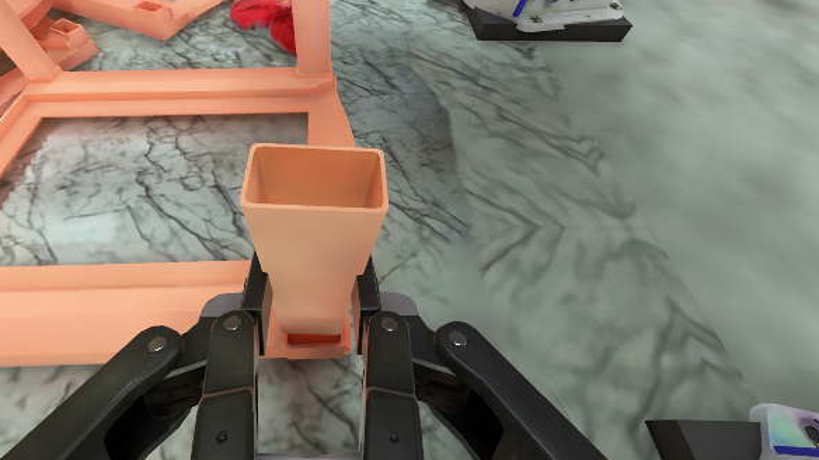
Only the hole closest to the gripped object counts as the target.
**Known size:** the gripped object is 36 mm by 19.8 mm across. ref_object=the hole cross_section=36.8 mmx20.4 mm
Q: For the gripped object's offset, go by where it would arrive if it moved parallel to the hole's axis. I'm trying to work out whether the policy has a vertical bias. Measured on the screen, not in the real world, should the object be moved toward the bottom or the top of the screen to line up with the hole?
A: Bottom

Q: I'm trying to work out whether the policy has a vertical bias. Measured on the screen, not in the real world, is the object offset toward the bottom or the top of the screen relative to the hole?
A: Top

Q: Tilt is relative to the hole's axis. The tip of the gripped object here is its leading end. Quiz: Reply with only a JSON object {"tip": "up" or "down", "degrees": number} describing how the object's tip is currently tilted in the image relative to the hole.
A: {"tip": "up", "degrees": 2}

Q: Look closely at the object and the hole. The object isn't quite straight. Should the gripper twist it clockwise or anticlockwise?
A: anticlockwise

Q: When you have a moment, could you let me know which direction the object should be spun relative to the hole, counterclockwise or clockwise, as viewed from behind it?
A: Counterclockwise

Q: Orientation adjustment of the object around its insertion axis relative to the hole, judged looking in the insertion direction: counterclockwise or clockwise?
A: counterclockwise

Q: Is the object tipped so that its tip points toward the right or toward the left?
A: Its tip points toward the left.

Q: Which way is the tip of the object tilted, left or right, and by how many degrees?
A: Left, 3 degrees

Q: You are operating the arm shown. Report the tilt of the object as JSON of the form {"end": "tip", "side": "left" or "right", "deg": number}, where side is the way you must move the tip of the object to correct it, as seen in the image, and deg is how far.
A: {"end": "tip", "side": "right", "deg": 3}
